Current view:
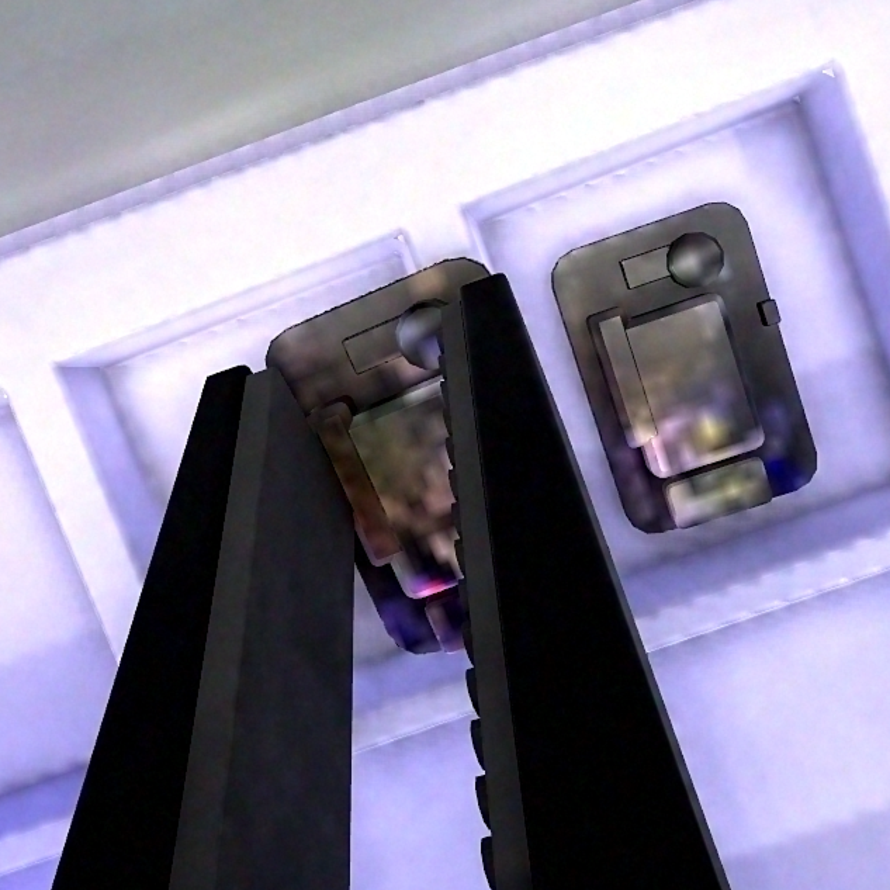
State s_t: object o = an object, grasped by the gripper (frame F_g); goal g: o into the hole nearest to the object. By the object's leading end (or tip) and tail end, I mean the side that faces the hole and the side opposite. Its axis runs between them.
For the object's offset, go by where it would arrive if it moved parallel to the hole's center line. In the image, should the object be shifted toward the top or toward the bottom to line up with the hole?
Toward the bottom
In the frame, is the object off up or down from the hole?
up
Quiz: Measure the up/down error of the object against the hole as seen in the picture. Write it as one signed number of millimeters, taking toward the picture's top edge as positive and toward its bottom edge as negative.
+8.3 mm
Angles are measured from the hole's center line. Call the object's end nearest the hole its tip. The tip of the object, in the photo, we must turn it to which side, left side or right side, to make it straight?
left
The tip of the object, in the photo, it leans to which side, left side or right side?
right
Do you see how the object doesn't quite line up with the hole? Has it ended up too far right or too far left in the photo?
It's ended up too far right.
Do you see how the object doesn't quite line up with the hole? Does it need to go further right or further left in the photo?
It needs to go further left.
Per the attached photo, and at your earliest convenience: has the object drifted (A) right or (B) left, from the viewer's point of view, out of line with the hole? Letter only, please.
A
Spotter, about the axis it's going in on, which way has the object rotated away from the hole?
Counterclockwise
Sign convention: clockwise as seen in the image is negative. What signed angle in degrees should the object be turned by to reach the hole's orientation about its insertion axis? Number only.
-3
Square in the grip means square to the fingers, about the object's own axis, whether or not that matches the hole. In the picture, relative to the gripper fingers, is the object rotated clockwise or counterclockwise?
It's rotated counterclockwise.
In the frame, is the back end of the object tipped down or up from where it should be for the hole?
down
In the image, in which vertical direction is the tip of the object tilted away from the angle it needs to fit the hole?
Up
